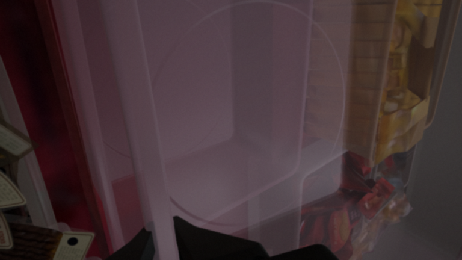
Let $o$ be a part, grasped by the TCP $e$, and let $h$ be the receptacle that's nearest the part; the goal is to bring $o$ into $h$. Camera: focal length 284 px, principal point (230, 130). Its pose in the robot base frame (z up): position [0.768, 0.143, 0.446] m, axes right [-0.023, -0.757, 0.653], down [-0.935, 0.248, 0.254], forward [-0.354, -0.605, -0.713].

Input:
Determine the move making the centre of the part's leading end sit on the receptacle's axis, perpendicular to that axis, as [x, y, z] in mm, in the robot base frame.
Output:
[18.5, 9.5, 0.0]

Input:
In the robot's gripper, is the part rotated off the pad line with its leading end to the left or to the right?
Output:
left

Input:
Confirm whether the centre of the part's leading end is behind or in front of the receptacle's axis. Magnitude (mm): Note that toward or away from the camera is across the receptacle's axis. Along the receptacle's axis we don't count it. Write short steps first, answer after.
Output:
Leading end at (261, 123), receptacle at (228, 101)
Gap along the axis ≈ 43.5 mm
Pushed straight in, it lands at (234, 114)
Its miss has a component of 10.2 px away from the viewer
Scale that way ≈ 0.62 px/mm
Offset = 10.2 / 0.62 = 16.5 mm
=> 16.5 mm behind

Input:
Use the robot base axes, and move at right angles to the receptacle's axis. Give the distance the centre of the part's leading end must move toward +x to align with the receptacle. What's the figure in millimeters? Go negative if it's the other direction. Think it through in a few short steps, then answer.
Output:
Move toward the bottom of the picture ≈ -12.9 mm, along [-0.91, 0.41, 0.00]
Move away from the viewer ≈ -16.3 mm, along [-0.41, -0.91, 0.00]
x: -12.9 × -0.91 + -16.3 × -0.41 = 18.4 mm
=> 18.4

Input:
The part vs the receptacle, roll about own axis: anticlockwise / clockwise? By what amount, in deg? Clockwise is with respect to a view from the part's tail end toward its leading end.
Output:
1° anticlockwise

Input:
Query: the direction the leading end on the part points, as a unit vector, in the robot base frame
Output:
[-0.05, -0.24, -0.97]

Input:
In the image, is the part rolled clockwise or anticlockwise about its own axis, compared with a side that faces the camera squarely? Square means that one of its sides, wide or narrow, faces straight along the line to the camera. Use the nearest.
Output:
anticlockwise

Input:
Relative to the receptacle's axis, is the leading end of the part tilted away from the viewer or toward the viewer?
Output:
away

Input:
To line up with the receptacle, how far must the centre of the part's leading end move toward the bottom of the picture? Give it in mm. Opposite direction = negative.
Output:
-12.9
